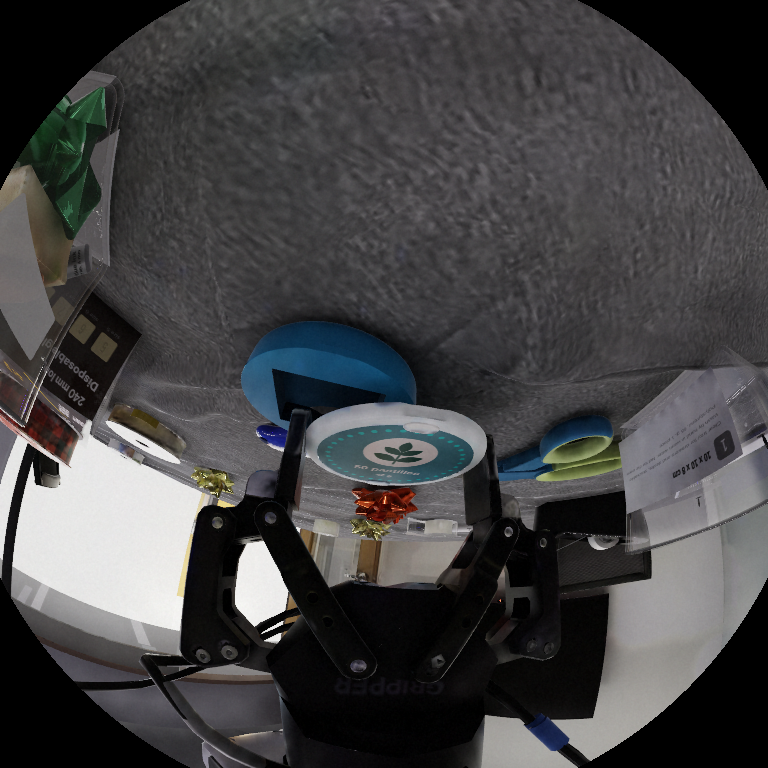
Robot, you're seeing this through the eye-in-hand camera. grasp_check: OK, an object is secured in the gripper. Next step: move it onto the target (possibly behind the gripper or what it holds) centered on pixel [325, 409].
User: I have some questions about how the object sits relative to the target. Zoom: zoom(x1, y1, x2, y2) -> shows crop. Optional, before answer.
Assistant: zoom(250, 230, 690, 670)
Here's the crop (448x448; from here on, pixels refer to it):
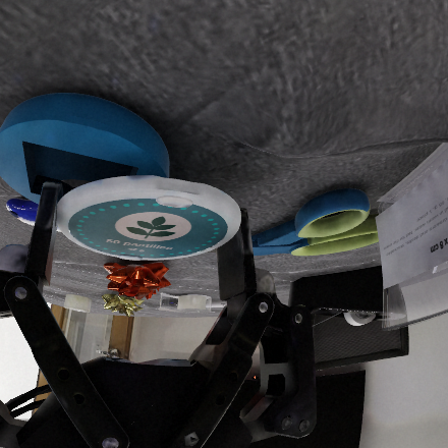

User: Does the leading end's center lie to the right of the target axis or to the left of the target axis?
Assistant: Right

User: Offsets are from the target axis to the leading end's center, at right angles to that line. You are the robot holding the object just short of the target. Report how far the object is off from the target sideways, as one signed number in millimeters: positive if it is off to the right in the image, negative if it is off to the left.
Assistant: +33.0 mm

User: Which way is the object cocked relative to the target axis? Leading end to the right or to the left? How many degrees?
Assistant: Left, 4 degrees

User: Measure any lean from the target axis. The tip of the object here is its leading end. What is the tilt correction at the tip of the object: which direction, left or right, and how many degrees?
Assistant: Right, 4°

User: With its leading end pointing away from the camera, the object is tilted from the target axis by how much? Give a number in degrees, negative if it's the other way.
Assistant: +1

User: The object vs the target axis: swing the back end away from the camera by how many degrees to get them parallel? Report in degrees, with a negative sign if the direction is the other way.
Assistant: +1

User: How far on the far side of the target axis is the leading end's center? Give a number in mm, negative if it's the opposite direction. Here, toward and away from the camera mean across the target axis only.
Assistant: +5.3

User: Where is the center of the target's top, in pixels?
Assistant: (76, 182)

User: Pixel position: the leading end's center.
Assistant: (148, 223)

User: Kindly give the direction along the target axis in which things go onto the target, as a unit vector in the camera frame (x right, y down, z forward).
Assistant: [0.12, -0.81, 0.58]

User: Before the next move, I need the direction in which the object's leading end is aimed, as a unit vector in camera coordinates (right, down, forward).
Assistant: [0.04, -0.81, 0.59]

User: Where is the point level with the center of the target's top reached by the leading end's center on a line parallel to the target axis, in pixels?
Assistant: (150, 201)
